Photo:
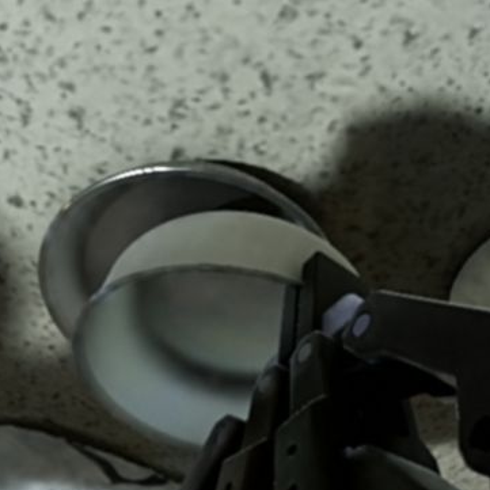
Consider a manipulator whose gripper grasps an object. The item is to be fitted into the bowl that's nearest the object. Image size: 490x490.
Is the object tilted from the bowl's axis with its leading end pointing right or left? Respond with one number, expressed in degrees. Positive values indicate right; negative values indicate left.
+7

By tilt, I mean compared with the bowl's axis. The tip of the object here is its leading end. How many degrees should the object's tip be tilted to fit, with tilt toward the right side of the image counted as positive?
-7°

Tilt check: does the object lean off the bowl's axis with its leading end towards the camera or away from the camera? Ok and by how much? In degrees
2° towards

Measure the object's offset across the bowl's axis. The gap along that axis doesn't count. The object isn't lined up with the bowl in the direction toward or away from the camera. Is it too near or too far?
Too near

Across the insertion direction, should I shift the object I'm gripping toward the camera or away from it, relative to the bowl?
I should shift it away from the camera.

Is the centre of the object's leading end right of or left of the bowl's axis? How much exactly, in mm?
22.4 mm right

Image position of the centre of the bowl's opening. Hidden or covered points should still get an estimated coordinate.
[186, 303]

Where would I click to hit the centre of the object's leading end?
[240, 303]

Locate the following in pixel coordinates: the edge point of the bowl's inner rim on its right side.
[331, 309]

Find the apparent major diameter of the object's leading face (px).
227

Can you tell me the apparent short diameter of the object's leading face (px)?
160

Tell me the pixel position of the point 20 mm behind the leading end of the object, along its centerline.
[235, 340]

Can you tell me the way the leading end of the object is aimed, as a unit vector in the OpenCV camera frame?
[0.02, -0.45, 0.89]

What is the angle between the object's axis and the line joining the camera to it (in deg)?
45
